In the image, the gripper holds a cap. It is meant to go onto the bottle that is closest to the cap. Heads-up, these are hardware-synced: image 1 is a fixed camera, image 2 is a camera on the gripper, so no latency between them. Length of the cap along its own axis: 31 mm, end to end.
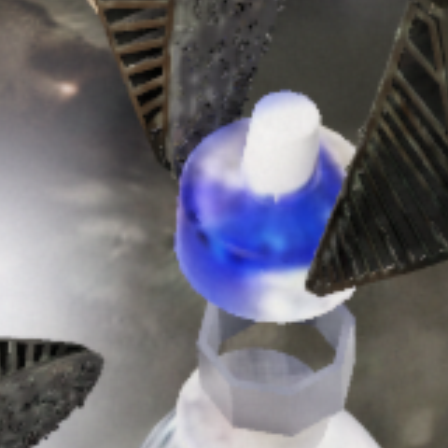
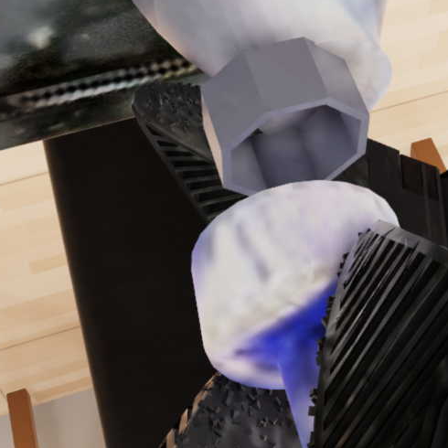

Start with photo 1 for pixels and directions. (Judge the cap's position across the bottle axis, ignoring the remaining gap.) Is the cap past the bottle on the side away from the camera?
Yes
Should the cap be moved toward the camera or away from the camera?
toward the camera
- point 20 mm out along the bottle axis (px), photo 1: (272, 256)
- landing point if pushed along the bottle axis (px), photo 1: (274, 304)
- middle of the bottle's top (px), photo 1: (275, 330)
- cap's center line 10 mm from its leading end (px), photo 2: (309, 304)
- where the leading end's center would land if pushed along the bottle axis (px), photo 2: (265, 164)
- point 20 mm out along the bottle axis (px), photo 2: (339, 263)
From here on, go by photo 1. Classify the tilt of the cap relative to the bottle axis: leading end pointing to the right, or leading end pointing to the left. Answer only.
left
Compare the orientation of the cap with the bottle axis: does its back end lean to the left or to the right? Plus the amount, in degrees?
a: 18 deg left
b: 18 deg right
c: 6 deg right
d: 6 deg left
c
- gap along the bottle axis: 14.8 mm
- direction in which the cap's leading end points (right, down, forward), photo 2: [-0.22, -0.74, 0.64]
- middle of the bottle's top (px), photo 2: (296, 152)
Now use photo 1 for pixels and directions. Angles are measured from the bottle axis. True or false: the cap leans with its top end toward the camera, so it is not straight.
False
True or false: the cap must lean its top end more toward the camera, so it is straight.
True
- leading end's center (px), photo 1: (272, 249)
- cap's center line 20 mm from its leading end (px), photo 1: (281, 163)
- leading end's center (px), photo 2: (295, 245)
